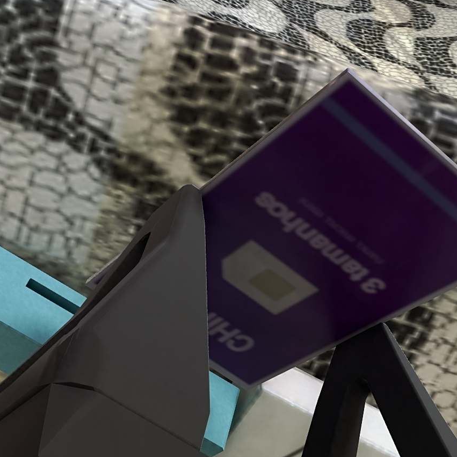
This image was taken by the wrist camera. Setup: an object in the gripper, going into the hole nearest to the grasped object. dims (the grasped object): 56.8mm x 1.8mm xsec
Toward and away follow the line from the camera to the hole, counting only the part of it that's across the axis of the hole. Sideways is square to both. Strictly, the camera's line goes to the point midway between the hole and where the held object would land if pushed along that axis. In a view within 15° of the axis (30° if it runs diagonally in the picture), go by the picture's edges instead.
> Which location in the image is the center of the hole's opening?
(115, 333)
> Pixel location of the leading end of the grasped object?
(170, 337)
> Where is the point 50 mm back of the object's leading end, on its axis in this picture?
(299, 256)
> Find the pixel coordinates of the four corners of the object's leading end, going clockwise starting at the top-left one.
(86, 279), (247, 385), (246, 390), (84, 284)
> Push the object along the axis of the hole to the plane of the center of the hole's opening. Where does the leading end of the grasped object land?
(143, 359)
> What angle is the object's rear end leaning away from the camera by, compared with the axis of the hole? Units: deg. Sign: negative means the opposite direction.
7
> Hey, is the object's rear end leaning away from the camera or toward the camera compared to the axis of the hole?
away
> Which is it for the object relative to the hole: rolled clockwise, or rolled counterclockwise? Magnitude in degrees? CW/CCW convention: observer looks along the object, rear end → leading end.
counterclockwise, 3°
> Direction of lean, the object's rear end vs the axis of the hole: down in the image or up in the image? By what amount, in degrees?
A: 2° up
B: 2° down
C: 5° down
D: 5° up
C
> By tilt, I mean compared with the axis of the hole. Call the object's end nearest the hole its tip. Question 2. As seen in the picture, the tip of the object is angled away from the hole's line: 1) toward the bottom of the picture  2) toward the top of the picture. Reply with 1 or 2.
2
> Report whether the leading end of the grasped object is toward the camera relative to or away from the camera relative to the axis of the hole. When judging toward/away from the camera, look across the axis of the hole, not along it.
away
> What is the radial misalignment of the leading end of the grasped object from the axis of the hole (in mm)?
11.0 mm
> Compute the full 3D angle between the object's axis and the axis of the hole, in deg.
8°
